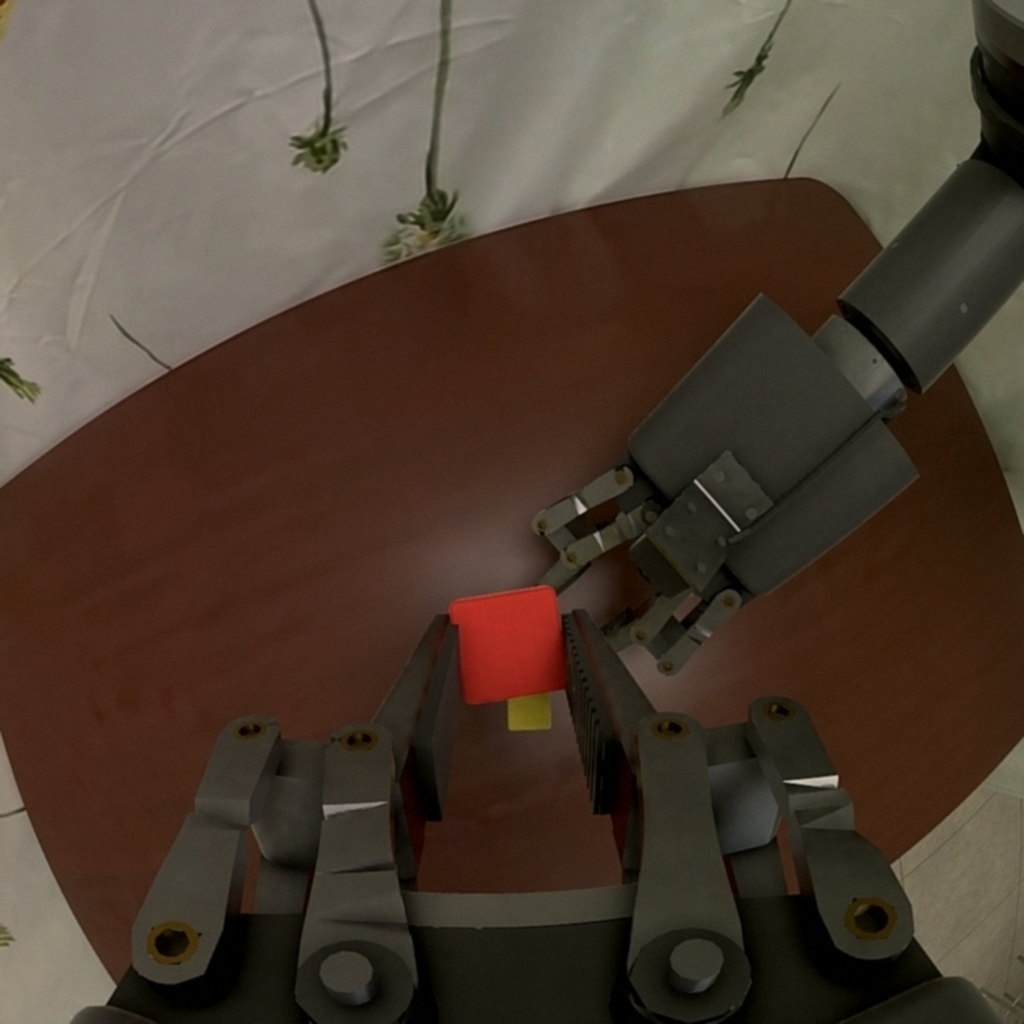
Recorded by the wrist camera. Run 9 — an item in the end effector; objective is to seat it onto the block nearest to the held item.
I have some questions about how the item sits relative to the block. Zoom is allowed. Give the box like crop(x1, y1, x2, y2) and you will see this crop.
crop(320, 520, 600, 800)
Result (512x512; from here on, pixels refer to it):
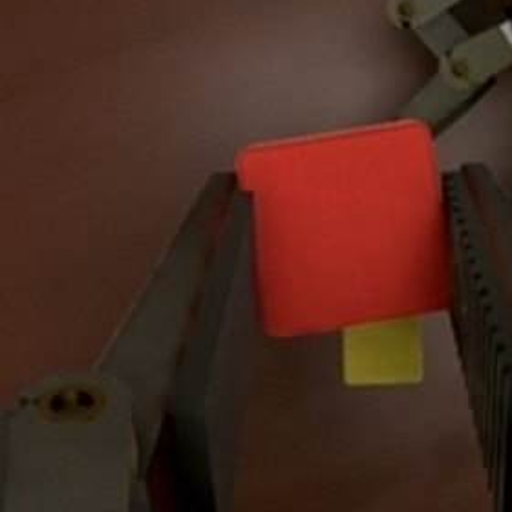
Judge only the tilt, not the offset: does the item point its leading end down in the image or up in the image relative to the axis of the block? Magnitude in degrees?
3° up
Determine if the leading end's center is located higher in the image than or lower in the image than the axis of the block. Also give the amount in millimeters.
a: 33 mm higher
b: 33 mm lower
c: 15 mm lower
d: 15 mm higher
d
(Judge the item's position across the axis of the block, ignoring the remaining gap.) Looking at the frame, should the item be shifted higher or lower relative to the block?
Lower
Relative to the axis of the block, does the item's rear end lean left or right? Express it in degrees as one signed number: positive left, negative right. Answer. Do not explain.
-1
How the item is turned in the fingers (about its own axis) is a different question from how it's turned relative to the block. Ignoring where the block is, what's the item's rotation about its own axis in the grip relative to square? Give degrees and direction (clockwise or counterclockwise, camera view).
7° counterclockwise
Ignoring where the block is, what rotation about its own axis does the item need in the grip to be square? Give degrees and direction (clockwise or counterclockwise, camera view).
7° clockwise
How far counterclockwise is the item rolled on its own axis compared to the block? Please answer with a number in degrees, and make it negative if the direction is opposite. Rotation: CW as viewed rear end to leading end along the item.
7
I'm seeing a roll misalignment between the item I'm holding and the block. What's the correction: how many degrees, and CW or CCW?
7° CW
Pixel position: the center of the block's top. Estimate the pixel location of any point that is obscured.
(381, 305)
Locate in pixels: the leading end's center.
(346, 219)
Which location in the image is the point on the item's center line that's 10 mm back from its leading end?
(346, 227)
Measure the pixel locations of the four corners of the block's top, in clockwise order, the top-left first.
(338, 225), (418, 222), (423, 383), (344, 386)
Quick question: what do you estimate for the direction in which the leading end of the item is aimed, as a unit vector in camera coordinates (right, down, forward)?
[0.00, 0.13, 0.99]
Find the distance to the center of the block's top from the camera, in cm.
15.8 cm
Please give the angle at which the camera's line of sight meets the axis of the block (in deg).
9
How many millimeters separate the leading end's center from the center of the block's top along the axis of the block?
Can't tell exactly from nearly end-on: about 0 to 4 mm. A look from the side would help.
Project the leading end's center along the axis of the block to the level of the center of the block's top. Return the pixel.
(346, 219)
